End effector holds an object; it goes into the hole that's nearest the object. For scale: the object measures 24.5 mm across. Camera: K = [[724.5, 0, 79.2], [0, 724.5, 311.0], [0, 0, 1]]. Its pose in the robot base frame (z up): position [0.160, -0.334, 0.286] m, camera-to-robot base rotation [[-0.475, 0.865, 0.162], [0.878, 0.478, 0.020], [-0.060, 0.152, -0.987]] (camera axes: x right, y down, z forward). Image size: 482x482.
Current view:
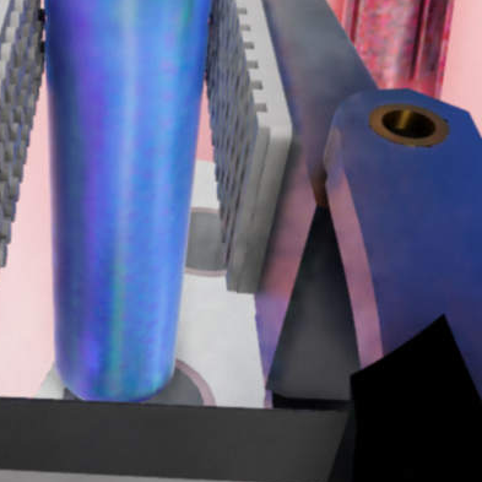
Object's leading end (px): (114, 370)
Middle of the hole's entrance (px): (138, 402)
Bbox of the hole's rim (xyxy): [73, 356, 204, 455]
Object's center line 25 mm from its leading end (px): (117, 271)
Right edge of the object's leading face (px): (171, 374)
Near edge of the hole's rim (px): (136, 455)
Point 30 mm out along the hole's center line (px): (149, 289)
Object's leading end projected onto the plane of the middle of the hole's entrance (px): (113, 378)
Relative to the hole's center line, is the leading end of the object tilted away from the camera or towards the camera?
Towards
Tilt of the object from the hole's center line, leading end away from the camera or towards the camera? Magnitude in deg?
4 deg towards
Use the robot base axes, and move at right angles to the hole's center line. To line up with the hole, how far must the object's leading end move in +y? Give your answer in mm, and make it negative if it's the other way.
6.4
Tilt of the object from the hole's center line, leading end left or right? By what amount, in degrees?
1 deg right
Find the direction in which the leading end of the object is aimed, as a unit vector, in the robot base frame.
[0.78, 0.39, -0.48]
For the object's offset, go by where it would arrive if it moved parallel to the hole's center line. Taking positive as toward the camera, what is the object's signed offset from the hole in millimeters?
-6.4 mm
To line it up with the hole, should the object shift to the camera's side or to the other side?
the camera's side
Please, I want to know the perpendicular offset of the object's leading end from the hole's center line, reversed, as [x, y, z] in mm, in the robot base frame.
[0.8, 6.4, 5.5]
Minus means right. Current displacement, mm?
5.5 mm
